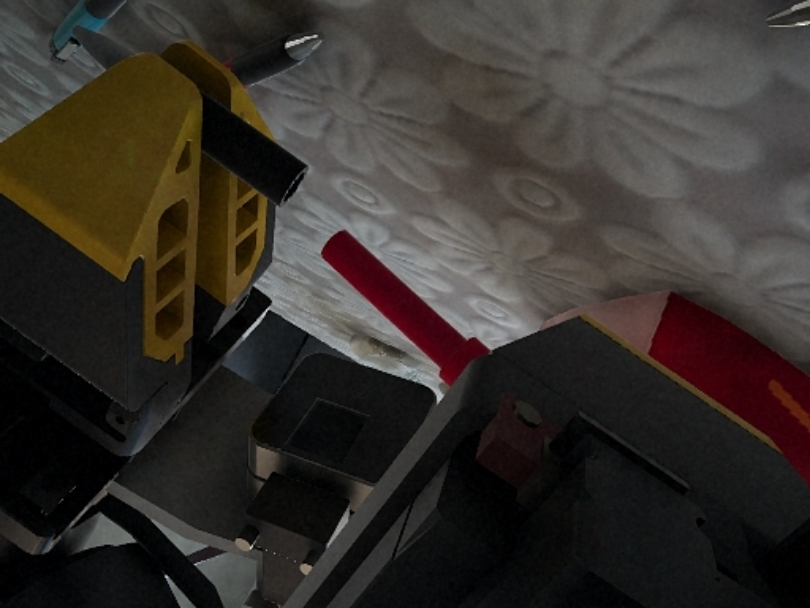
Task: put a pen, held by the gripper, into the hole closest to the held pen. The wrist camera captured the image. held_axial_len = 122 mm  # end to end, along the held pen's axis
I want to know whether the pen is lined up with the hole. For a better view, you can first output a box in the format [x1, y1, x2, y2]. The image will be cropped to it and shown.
[230, 100, 500, 370]
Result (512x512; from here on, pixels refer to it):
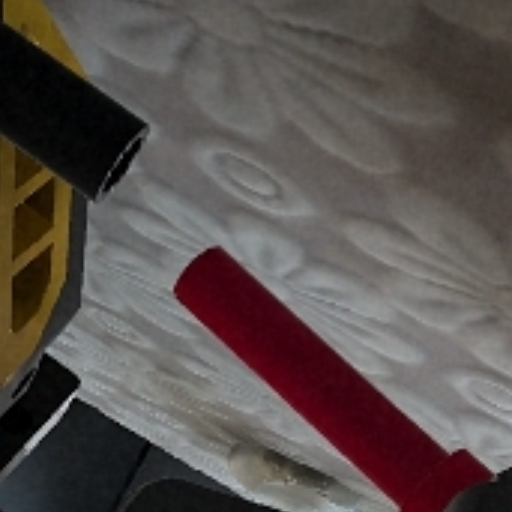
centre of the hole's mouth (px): [123, 164]
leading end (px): [199, 273]
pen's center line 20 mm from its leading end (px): [328, 391]
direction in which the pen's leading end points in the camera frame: [-0.71, -0.65, 0.28]
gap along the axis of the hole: 14 mm
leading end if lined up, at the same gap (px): [225, 238]
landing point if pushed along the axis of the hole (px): [95, 199]
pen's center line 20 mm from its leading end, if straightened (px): [347, 378]
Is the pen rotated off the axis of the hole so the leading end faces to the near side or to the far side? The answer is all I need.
far side
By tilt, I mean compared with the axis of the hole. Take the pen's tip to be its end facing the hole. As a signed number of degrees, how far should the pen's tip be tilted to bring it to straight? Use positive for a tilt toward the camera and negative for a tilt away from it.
+19°
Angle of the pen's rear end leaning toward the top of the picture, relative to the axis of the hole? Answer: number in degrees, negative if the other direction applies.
-6
